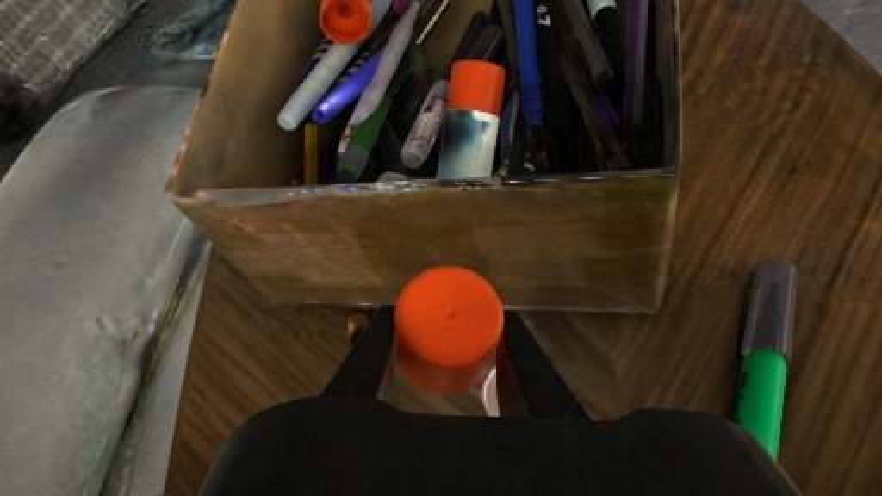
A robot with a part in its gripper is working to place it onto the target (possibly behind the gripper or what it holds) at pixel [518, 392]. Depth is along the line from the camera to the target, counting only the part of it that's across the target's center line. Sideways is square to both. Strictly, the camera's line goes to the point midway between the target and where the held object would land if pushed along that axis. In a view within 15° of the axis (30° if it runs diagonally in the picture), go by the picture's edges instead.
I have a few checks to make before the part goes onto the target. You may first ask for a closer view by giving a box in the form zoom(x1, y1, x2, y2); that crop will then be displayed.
zoom(330, 190, 580, 440)
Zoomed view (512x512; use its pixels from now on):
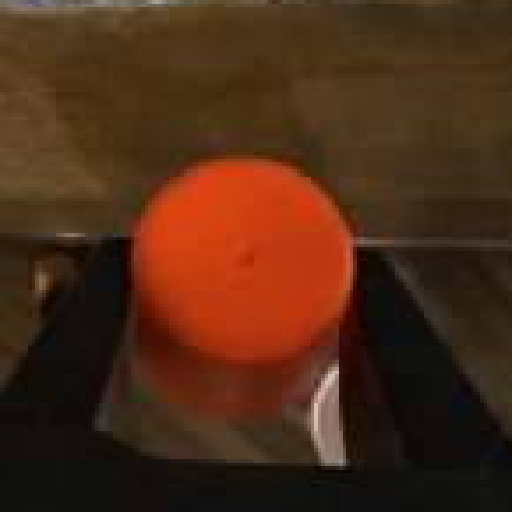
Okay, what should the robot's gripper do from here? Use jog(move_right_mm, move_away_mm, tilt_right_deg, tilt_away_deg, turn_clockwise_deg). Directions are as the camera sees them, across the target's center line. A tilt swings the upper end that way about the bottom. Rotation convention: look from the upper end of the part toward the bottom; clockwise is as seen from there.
jog(12.9, -8.1, -13, 8, 0)
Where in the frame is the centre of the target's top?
(384, 416)
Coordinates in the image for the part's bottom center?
(233, 320)
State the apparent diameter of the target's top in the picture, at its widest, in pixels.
155 px
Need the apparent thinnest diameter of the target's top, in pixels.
150 px
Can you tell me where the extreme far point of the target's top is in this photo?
(350, 350)
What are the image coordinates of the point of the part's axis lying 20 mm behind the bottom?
(242, 264)
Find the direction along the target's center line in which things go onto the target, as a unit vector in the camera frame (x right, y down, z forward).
[0.21, 0.48, 0.85]
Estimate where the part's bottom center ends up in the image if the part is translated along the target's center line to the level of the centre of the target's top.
(284, 407)
